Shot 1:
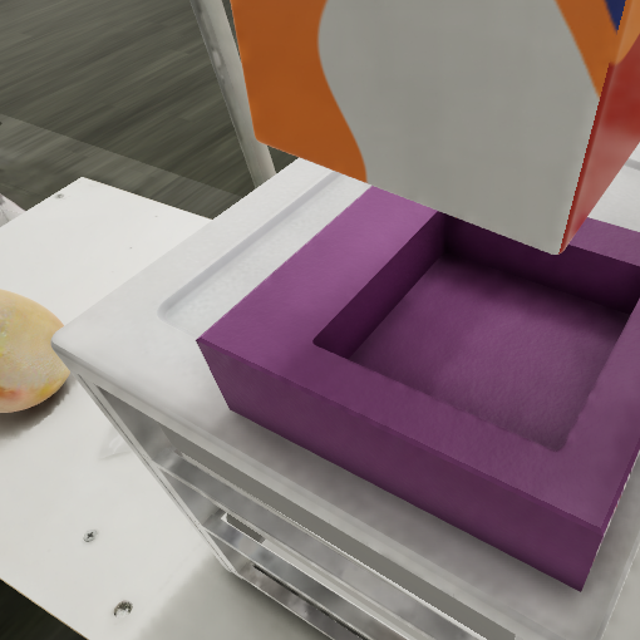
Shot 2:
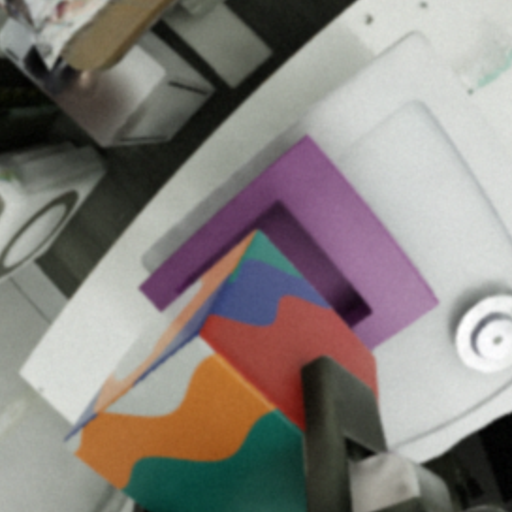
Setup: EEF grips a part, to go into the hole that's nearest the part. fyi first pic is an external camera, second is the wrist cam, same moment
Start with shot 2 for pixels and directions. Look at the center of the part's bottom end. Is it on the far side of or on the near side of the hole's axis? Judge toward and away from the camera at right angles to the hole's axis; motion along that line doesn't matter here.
near side
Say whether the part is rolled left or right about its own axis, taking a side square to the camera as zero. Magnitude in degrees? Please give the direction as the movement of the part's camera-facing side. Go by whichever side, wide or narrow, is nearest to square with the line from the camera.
31° right
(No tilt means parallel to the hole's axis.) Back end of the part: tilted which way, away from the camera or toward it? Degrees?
Away from the camera, 5°
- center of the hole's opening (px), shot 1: (489, 305)
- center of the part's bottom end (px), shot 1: (474, 126)
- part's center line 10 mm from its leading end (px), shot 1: (480, 71)
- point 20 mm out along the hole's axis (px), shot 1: (492, 238)
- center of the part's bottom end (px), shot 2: (255, 343)
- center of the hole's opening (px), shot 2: (271, 300)
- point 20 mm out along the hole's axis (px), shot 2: (264, 320)
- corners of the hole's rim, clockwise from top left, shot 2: (173, 290), (278, 198), (373, 312), (265, 385)
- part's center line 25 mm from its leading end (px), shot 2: (238, 392)
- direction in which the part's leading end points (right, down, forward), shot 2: [0.17, -0.49, 0.86]
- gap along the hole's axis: 46 mm
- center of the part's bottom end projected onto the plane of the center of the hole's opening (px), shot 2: (273, 291)
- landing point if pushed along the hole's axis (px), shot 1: (472, 307)
